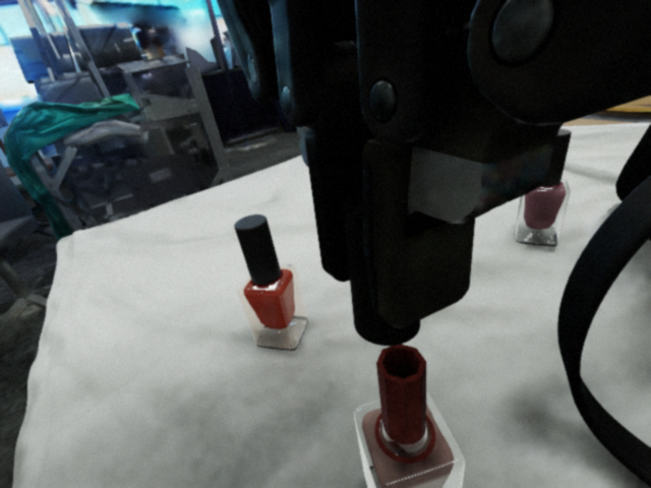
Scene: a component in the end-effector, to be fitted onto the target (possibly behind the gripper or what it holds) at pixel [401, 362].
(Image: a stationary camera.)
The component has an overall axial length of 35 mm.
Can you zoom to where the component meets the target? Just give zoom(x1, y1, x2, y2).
zoom(330, 290, 480, 440)
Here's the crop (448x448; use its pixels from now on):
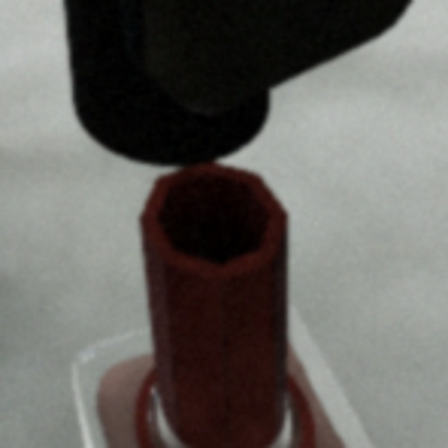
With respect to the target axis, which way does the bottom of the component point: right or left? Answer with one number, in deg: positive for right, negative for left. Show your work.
Bottom at (169,98)
10 mm back along its center line: (166,4)
If it were straight, that would be at (162,9)
The difference has a component of 3.4 px right
At about 12.3 px/mm, that's 3.4 / 12.3 = 0.3 mm
Its top leans asin(0.3 / 10) = 2° that way, so its bottom points left
Answer: -2
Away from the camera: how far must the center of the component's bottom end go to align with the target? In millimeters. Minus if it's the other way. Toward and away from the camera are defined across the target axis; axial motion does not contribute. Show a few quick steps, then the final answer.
Bottom at (169,98), target at (213,216)
Gap along the axis ≈ 9.7 mm
Pushed straight on, it lands at (175,175)
Its miss has a component of 41.2 px away from the camera
Scale that way ≈ 8.97 px/mm
Offset = 41.2 / 8.97 = 4.6 mm
Answer: -4.6
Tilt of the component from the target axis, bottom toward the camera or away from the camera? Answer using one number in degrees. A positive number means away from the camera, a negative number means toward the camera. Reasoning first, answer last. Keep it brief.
Bottom at (169,98)
10 mm back along its center line: (166,4)
If it were straight, that would be at (162,9)
The difference has a component of 5.2 px away from the camera
At about 7.83 px/mm, that's 5.2 / 7.83 = 0.7 mm
Its top leans asin(0.7 / 10) = 4° that way, so its bottom points toward the camera
Answer: -4
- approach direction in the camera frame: [0.15, 0.85, 0.51]
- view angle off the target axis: 39°
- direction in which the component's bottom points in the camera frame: [0.11, 0.88, 0.45]
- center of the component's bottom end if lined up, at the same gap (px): (209,138)
